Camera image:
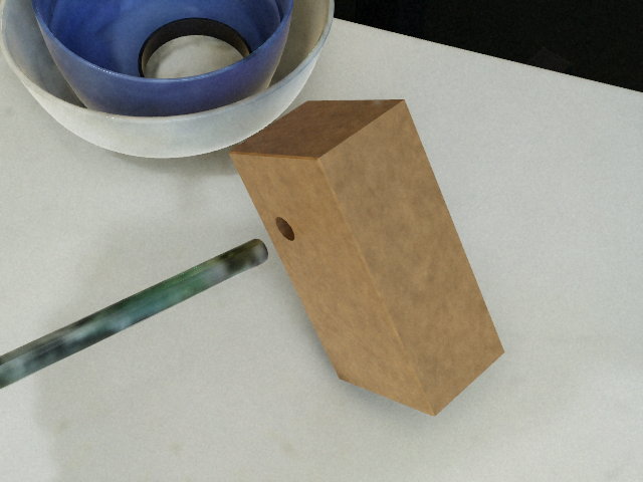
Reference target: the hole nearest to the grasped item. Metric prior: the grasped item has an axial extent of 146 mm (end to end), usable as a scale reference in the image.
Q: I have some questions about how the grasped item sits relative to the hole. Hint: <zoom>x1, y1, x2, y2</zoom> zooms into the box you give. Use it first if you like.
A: <zoom>170, 170, 330, 330</zoom>
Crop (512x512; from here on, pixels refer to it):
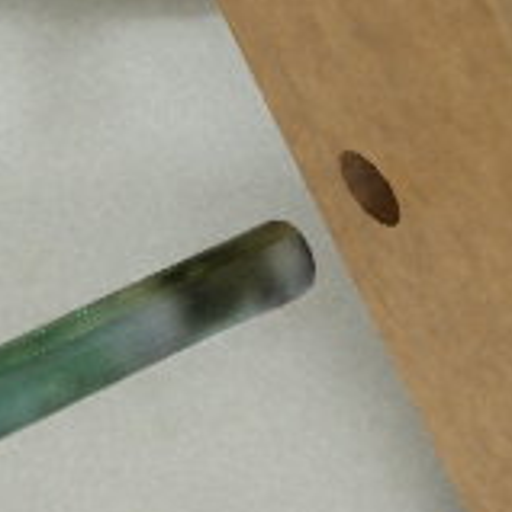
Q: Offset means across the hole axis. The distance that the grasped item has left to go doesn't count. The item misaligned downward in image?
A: Yes
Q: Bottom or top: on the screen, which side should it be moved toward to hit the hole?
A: top
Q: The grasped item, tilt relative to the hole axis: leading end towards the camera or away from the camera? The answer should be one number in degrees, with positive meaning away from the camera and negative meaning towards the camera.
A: 8
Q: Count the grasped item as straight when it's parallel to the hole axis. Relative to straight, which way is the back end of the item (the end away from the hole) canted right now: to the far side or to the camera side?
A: Camera side
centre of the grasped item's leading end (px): [297, 253]
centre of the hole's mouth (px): [369, 188]
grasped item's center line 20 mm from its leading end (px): [135, 328]
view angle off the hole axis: 66 degrees
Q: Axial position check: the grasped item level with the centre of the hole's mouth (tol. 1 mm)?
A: no
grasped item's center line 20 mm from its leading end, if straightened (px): [143, 362]
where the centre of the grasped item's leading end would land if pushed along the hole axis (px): [370, 200]
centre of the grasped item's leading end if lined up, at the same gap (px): [295, 241]
